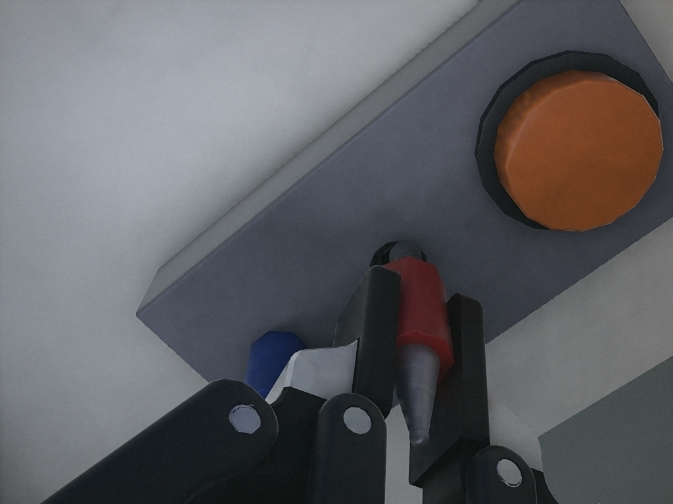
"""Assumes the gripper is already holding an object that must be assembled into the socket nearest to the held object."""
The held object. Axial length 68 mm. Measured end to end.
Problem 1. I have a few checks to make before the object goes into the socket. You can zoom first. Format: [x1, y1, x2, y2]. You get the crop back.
[320, 170, 490, 340]
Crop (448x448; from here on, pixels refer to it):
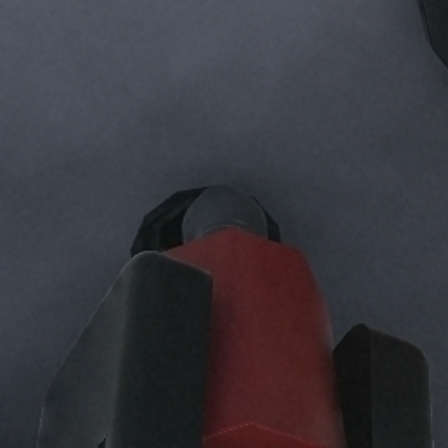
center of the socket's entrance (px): (207, 256)
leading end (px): (222, 204)
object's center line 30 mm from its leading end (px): (236, 388)
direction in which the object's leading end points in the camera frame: [0.04, -0.52, 0.86]
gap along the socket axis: 3 mm
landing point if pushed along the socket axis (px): (219, 192)
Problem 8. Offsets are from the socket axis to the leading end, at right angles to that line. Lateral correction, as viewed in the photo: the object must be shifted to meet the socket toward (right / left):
Left
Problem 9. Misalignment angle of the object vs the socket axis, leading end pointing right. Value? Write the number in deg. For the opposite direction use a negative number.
5
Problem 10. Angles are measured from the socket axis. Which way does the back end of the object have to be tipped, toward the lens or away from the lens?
Toward the lens
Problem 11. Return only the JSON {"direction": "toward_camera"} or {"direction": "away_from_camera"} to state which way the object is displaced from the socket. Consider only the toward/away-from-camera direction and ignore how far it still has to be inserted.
{"direction": "toward_camera"}
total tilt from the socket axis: 8°
